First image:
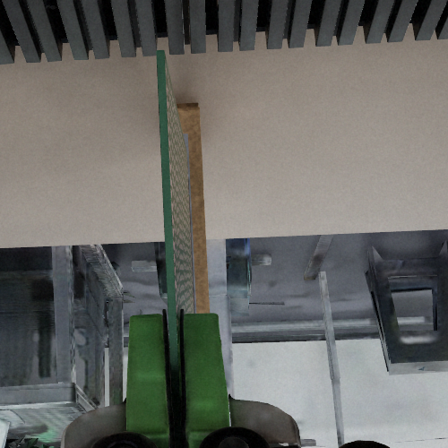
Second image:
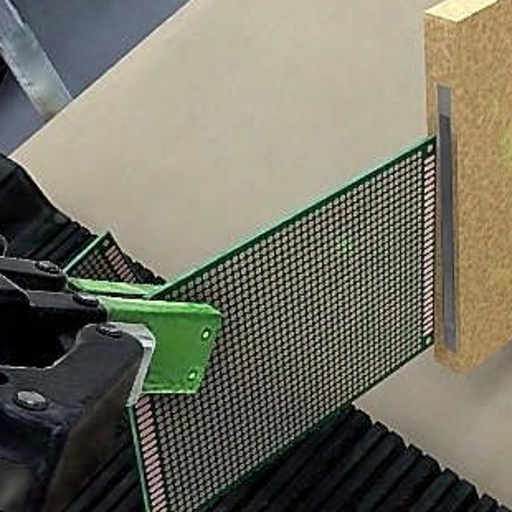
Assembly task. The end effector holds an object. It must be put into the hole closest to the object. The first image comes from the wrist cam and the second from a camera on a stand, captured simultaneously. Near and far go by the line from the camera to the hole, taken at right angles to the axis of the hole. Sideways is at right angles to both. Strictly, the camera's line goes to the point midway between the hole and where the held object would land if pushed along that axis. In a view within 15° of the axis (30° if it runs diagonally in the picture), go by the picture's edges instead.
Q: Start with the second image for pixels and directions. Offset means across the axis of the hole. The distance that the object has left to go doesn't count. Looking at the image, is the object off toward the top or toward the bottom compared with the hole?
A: It's off toward the bottom of the image.
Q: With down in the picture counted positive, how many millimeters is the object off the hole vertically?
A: 1.9 mm
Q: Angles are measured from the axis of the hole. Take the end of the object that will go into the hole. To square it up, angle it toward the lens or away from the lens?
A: Toward the lens
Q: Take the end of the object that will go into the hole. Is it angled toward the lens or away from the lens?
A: Away from the lens
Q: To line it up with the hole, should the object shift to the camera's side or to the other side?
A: the camera's side
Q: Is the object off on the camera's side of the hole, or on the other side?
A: the other side
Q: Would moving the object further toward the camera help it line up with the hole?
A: Yes
